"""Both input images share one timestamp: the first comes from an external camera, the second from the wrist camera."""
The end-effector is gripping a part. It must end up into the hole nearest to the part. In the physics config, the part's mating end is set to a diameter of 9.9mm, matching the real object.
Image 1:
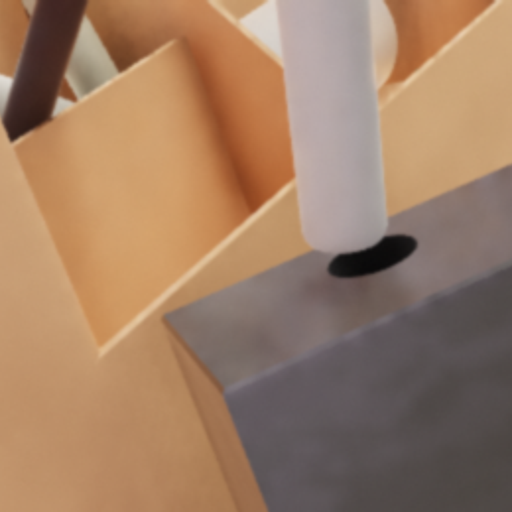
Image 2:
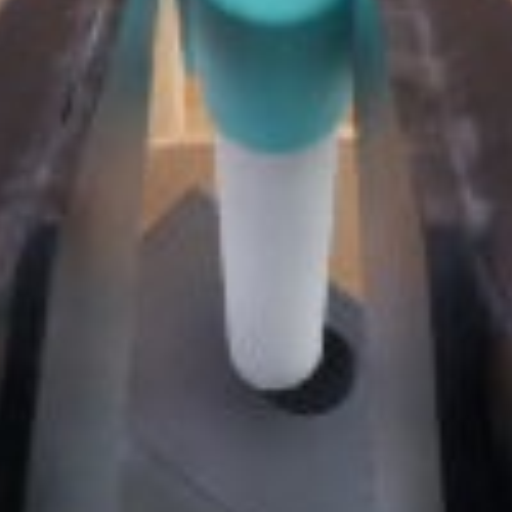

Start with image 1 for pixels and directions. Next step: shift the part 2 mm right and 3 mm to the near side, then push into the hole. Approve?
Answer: Not yet. That move goes the wrong way. Swing the part's top 11.5 degrees left and 8.6 degrees to the far side, pivoting on its leading end. Move the part 2 mm right and 3 mm to the far side. Then slide it straight in.
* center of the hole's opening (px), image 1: (372, 255)
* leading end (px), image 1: (345, 237)
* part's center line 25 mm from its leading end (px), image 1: (325, 29)
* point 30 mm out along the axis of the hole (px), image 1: (293, 13)
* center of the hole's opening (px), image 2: (306, 368)
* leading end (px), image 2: (275, 346)
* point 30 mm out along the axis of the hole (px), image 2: (310, 224)
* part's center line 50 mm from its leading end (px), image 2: (275, 206)
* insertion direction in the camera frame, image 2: [-0.01, 0.66, 0.75]
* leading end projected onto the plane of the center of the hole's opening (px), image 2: (275, 365)
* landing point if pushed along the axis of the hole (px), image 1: (355, 269)
